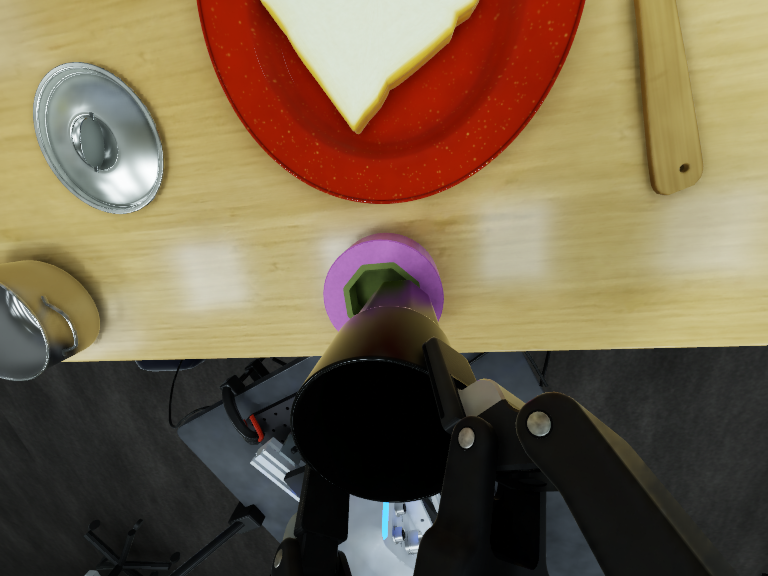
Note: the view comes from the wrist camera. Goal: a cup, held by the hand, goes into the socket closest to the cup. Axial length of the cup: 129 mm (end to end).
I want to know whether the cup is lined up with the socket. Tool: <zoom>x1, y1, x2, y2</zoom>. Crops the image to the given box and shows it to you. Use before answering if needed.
<zoom>270, 210, 550, 490</zoom>
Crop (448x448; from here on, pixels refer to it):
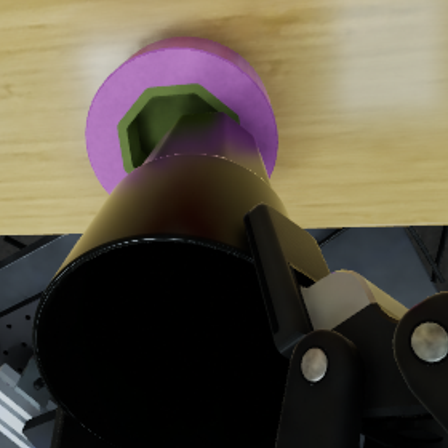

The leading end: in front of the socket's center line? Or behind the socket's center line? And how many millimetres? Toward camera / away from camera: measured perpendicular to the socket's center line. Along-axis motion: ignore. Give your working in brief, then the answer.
Leading end at (207, 158), socket at (179, 144)
Gap along the axis ≈ 4.6 mm
Pushed straight in, it lands at (207, 154)
Its miss has a component of 4.2 px away from the viewer
Scale that way ≈ 1.74 px/mm
Offset = 4.2 / 1.74 = 2.4 mm
So: behind, 2.4 mm

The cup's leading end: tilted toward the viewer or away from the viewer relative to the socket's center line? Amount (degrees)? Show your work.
Leading end at (207, 158)
50 mm back along its center line: (200, 206)
If it were straight, that would be at (201, 205)
The difference has a component of 0.9 px away from the viewer
At about 2.12 px/mm, that's 0.9 / 2.12 = 0.4 mm
Its back end leans asin(0.4 / 50) = 0° that way
So: 0 degrees

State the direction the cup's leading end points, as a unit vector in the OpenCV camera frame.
[0.11, -0.33, 0.94]

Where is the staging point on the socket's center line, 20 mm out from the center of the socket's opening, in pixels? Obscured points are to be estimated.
(175, 159)
